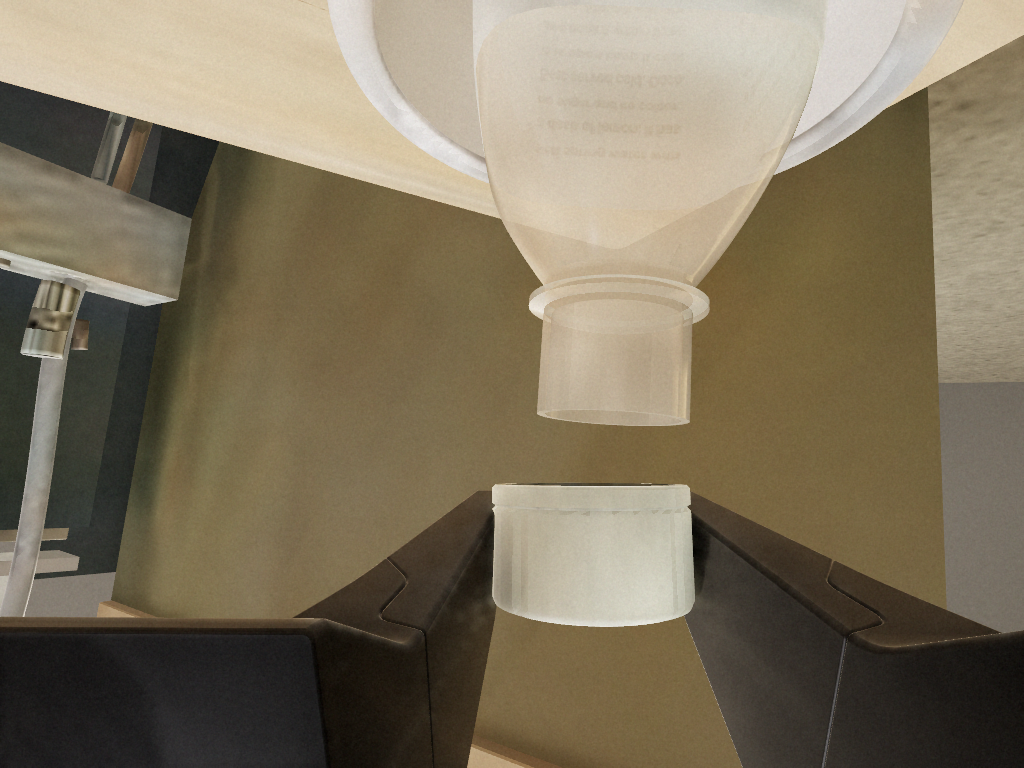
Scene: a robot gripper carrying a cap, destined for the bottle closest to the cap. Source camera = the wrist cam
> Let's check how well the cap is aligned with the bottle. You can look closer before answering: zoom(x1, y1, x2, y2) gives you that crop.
zoom(510, 340, 840, 670)
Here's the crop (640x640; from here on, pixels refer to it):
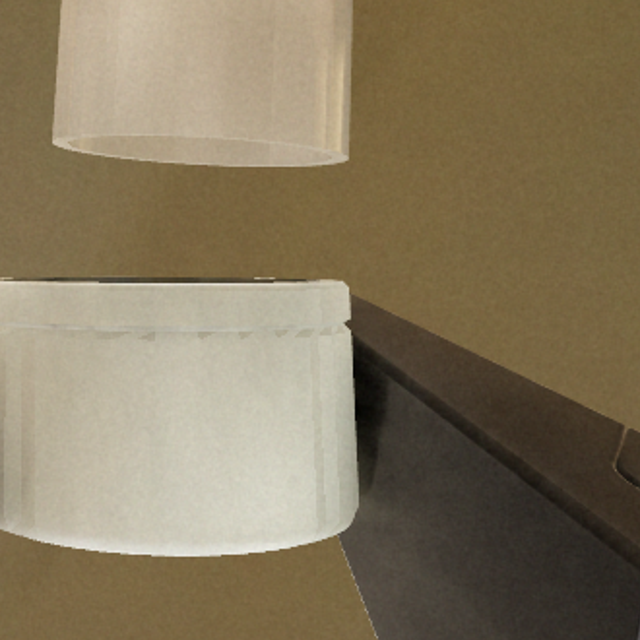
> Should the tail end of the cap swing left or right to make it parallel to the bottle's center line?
Left
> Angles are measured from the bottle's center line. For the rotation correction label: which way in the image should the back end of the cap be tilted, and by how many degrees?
Left, 4°
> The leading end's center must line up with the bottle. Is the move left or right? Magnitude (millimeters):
Right, 3 mm
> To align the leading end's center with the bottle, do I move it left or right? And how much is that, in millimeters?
Right, 3 mm
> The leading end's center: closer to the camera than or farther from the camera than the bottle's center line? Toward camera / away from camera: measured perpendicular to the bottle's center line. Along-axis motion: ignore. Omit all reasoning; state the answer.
Farther
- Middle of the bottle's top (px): (197,152)
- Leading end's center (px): (152,279)
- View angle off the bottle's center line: 84°
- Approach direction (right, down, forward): [0.08, -0.99, 0.15]
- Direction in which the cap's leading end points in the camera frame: [0.00, -0.99, 0.15]
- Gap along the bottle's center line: 11 mm
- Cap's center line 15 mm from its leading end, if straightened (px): (143,459)
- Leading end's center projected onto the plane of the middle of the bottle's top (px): (159,153)
